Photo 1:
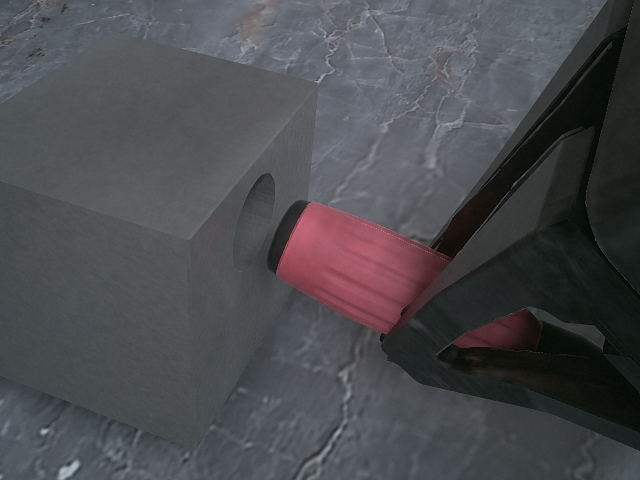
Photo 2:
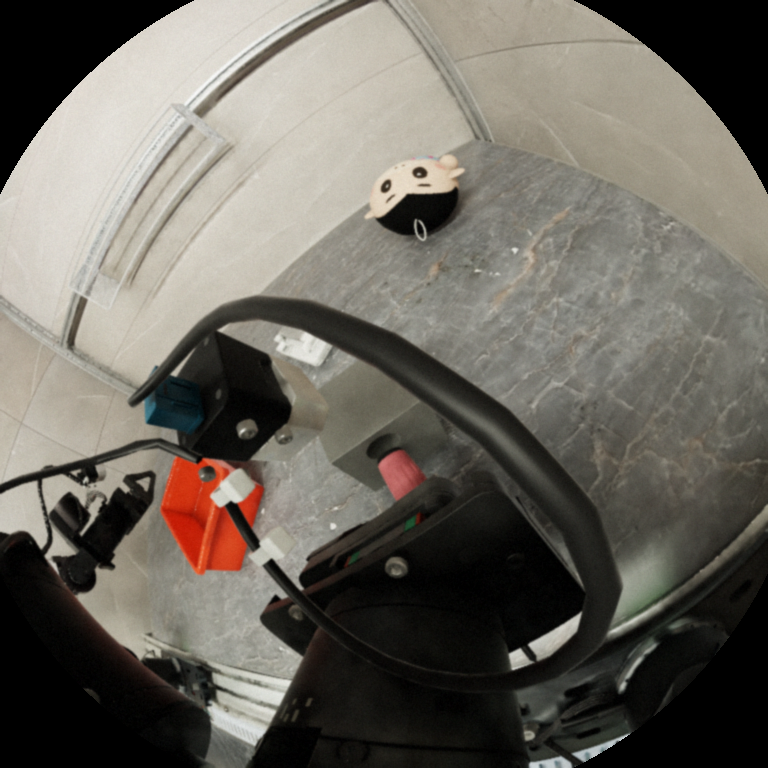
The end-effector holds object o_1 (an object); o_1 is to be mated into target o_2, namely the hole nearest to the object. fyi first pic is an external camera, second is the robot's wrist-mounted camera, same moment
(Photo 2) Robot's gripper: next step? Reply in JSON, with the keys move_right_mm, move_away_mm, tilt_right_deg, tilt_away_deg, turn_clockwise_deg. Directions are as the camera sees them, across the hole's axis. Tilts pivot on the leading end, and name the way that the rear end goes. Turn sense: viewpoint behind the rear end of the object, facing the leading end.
{"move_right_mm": 0.0, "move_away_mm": -0.4, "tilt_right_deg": -2, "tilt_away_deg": -11, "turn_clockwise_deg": 0}
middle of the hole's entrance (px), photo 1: (255, 222)
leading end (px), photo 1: (277, 231)
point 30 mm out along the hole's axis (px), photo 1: (376, 259)
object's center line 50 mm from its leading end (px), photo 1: (474, 323)
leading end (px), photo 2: (387, 453)
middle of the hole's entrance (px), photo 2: (383, 446)
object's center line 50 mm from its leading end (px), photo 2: (432, 519)
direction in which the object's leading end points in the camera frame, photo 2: [-0.51, -0.69, 0.51]
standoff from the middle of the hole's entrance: 5.9 mm
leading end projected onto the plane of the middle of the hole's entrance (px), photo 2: (383, 446)
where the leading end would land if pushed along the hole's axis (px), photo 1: (254, 224)
